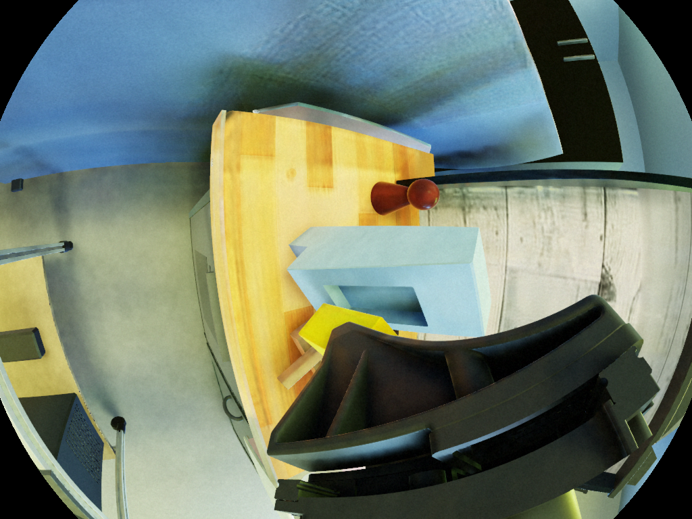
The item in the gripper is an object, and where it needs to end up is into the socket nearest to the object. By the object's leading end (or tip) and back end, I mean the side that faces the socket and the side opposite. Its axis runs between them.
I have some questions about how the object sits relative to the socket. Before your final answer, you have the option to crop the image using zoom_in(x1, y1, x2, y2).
zoom_in(250, 200, 470, 420)
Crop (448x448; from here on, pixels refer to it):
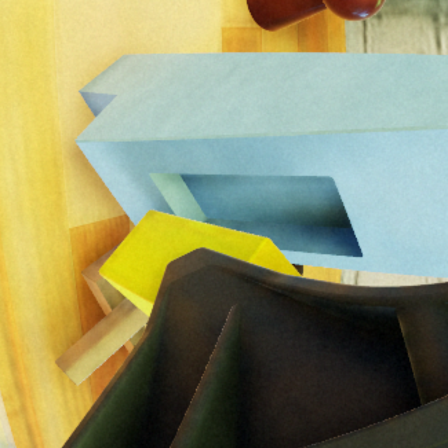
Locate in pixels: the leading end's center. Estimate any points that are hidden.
x=227, y=250
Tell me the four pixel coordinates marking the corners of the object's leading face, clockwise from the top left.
x=149, y=207, x=269, y=235, x=323, y=299, x=199, y=259
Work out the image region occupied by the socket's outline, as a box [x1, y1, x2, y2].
[147, 172, 364, 257]
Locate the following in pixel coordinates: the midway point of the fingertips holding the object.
x=219, y=287
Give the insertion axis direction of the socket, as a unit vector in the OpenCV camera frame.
[0.48, -0.63, 0.61]
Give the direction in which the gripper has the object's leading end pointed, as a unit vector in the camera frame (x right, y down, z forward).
[0.59, -0.69, 0.41]
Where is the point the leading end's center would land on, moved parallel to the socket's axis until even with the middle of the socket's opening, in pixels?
x=238, y=231
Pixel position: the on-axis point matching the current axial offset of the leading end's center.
x=238, y=233
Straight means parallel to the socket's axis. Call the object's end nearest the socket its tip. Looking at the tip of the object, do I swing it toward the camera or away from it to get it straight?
Away
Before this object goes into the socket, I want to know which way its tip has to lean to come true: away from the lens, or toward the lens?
Away from the lens
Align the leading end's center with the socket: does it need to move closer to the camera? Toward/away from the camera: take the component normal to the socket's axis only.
yes
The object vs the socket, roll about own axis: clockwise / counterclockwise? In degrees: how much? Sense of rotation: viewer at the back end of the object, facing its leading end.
counterclockwise, 9°
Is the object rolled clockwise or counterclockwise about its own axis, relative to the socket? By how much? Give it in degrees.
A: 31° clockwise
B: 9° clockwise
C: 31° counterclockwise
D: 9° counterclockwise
D
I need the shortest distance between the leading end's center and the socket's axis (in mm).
12.0 mm
